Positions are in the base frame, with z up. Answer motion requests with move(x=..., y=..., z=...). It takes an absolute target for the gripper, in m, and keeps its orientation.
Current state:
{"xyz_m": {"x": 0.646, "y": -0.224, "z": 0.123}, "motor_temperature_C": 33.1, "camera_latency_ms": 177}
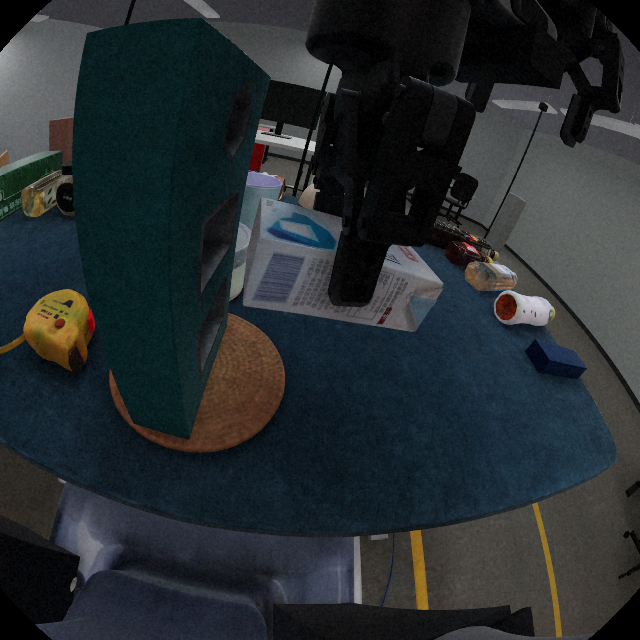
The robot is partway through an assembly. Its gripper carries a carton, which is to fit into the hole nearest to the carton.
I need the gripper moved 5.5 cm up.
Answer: move(x=0.646, y=-0.224, z=0.178)
